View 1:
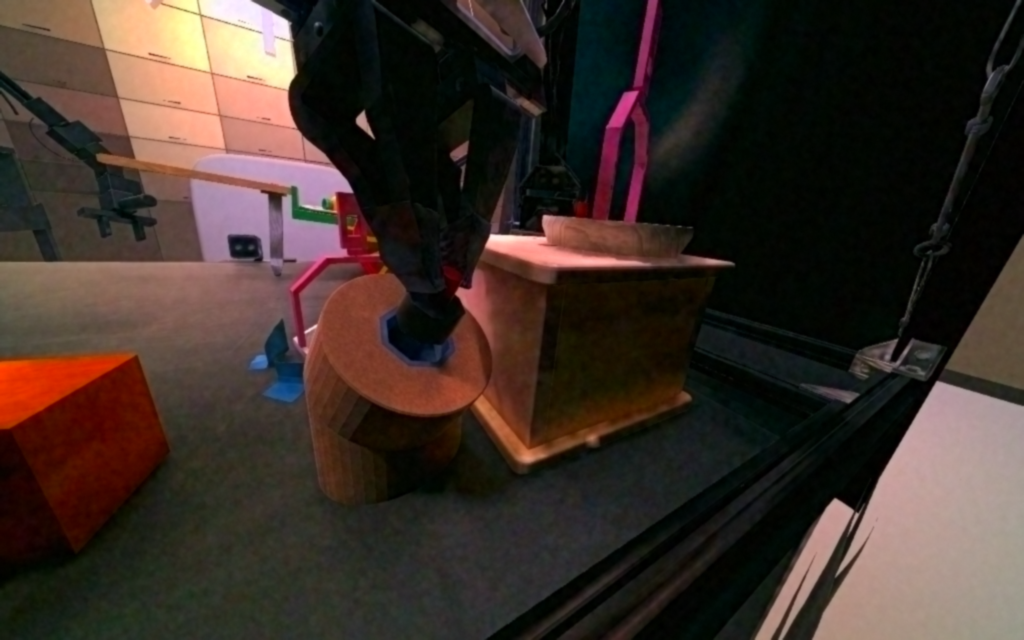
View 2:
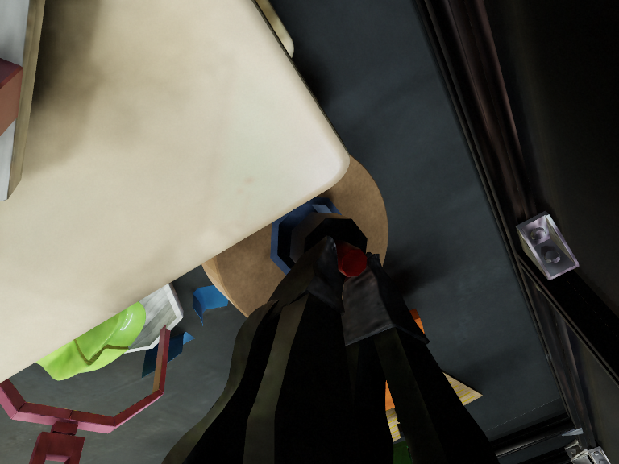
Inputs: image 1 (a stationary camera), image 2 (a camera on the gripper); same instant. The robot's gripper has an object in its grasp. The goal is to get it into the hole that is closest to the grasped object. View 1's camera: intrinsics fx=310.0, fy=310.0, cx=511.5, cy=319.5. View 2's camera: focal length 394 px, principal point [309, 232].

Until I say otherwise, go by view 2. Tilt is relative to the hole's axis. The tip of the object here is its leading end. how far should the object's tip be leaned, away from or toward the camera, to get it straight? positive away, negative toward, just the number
-4°
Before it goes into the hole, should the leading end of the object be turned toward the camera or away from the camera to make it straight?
toward
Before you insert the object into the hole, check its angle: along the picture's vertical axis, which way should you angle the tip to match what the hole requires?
Down
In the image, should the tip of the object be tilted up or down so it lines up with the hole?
down
